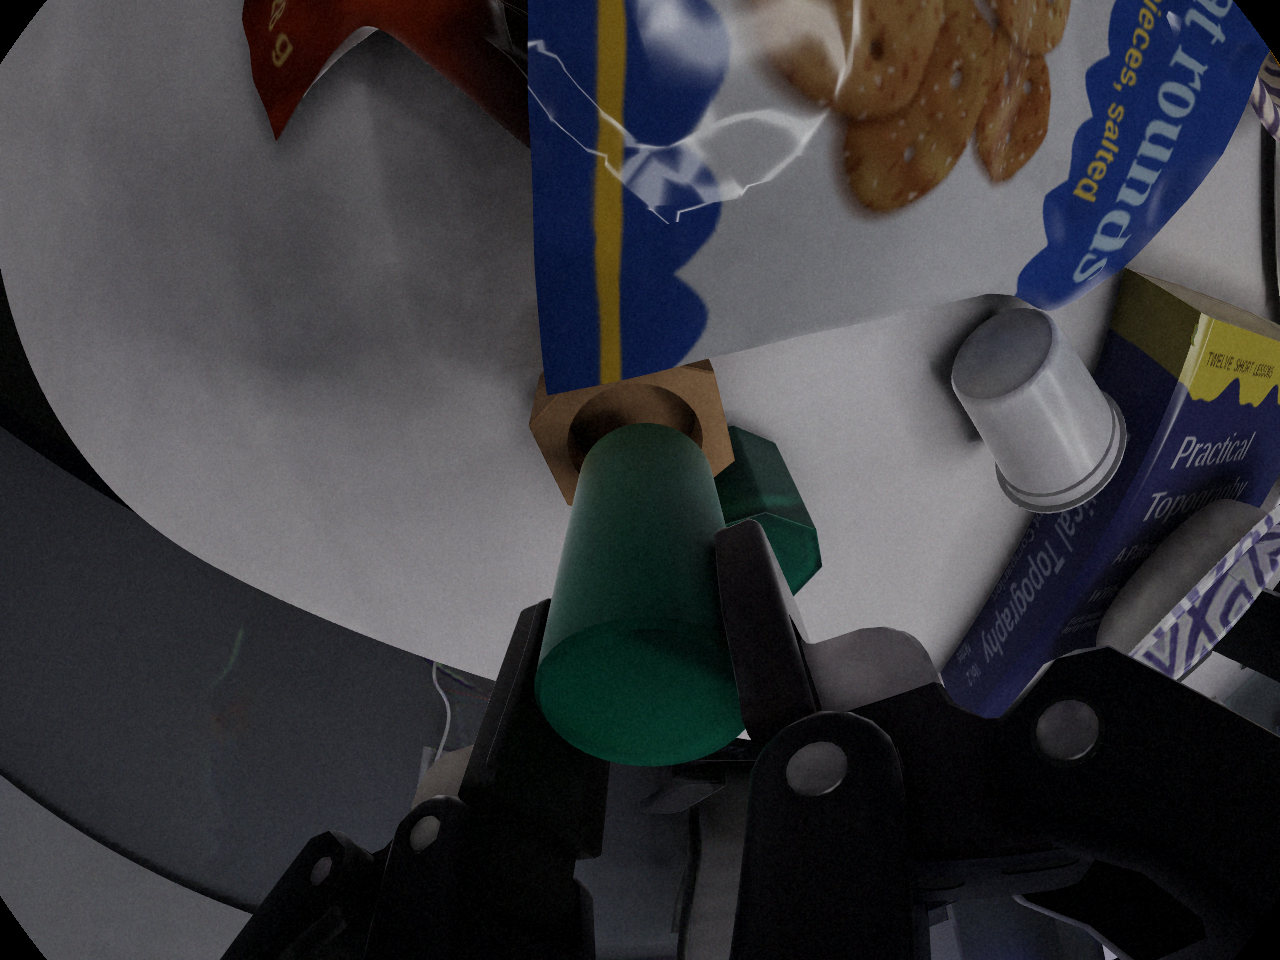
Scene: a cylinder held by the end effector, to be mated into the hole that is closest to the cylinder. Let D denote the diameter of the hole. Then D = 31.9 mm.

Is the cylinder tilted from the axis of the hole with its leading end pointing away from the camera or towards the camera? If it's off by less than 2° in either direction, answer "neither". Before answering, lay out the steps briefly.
If it were straight, the cylinder would be seen about 39° from end-on
It's seen about 26° from end-on
Its rear end leans 39 - 26 = 13° towards the camera, so its leading end points away from the camera
=> away
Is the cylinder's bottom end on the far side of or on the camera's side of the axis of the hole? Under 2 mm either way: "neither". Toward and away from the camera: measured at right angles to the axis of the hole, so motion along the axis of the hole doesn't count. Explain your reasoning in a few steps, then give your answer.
Leading end at x=645, y=485, hole at x=635, y=444
Gap along the axis ≈ 11.3 mm
Pushed straight in, it lands at x=642, y=455
Its miss has a component of 12.0 px away from the camera
Scale that way ≈ 3.49 px/mm
Offset = 12.0 / 3.49 = 3.4 mm
=> far side
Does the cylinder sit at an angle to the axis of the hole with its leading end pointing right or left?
right
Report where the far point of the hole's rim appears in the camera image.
x=641, y=497
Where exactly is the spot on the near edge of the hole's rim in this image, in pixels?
x=628, y=383
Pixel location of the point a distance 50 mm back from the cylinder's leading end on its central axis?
x=637, y=644
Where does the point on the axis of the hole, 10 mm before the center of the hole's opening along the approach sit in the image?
x=637, y=470
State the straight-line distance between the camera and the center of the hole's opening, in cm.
12.3 cm
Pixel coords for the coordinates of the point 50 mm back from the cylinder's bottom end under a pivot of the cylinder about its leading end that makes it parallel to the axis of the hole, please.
x=668, y=687
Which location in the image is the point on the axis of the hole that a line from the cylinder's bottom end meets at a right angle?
x=638, y=473
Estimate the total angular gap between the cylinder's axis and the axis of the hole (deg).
13°
